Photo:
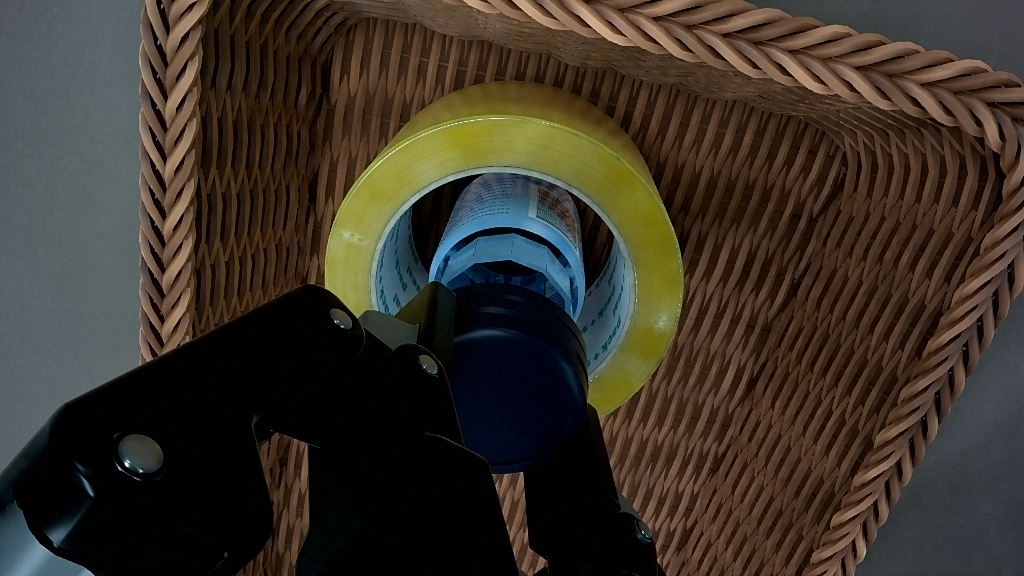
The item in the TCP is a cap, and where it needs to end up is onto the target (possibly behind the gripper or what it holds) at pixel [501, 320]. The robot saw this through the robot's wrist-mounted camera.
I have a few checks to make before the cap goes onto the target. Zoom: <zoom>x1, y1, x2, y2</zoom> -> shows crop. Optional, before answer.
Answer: <zoom>340, 150, 680, 490</zoom>
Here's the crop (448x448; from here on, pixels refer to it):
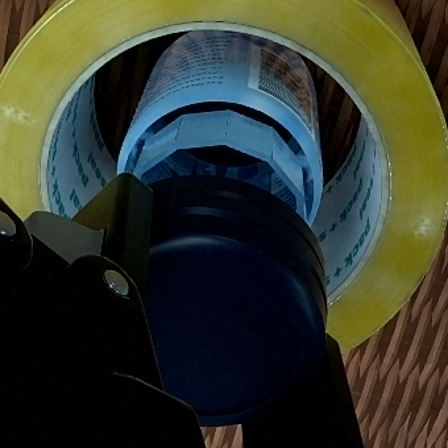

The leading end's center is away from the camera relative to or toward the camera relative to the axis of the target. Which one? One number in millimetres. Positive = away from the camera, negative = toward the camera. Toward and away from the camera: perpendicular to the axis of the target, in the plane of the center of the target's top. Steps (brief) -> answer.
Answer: Leading end at (207, 272), target at (212, 225)
Gap along the axis ≈ 19.2 mm
Pushed straight on, it lands at (214, 225)
Its miss has a component of 0.5 px away from the camera
Scale that way ≈ 4.22 px/mm
Offset = 0.5 / 4.22 = 0.1 mm
=> 0.1

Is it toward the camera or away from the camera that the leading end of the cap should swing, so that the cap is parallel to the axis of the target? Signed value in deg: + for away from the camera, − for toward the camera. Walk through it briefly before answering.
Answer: If it were straight, the cap would be seen about 31° from end-on
It's seen about 38° from end-on
Its rear end leans 38 - 31 = 7° away from the camera, so its leading end points toward the camera
=> 7
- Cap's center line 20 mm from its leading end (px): (196, 343)
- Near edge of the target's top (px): (225, 138)
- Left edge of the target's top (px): (118, 211)
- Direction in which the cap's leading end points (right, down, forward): [0.08, -0.54, 0.84]
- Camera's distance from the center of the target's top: 19.9 cm
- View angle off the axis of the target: 28°
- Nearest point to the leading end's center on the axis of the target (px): (205, 271)
